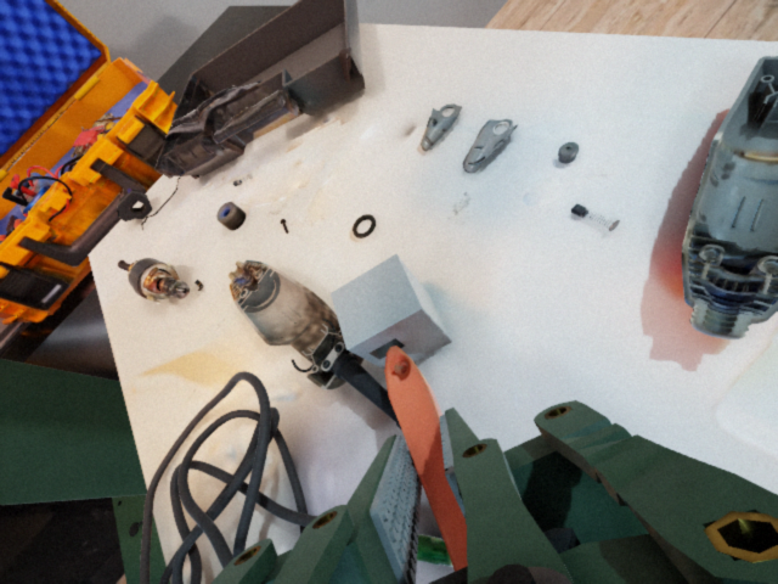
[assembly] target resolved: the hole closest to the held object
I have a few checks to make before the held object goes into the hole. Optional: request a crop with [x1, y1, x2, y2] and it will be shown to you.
[330, 310, 490, 470]
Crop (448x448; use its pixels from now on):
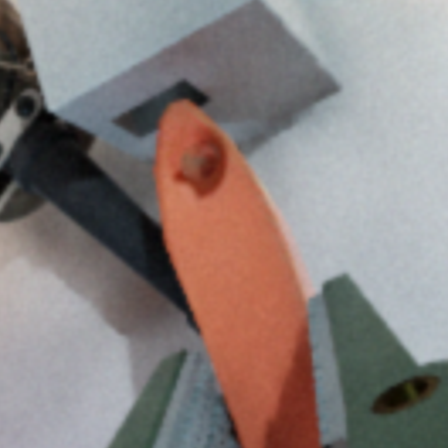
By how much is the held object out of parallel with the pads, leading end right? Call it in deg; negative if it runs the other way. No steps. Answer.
2.0
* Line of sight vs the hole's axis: 65.0 degrees
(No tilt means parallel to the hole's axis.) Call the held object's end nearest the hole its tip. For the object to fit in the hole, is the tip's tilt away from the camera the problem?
Yes
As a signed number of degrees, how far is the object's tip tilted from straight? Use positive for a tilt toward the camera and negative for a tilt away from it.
-13.2°
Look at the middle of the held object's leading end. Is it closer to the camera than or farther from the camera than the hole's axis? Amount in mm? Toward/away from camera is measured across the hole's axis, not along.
Closer, 0.2 mm
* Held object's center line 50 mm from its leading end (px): [263, 358]
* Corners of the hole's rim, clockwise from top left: [108, 120], [184, 79], [212, 99], [140, 139]
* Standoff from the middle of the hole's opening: 3.4 mm
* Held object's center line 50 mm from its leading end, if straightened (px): [283, 374]
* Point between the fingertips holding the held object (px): [285, 394]
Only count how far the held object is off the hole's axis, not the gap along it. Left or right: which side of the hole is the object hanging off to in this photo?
right
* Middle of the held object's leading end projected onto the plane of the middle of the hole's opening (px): [180, 102]
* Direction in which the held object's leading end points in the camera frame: [-0.23, -0.64, 0.73]
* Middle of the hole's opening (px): [161, 110]
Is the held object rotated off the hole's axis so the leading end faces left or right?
Right
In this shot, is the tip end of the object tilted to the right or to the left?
It's tilted to the right.
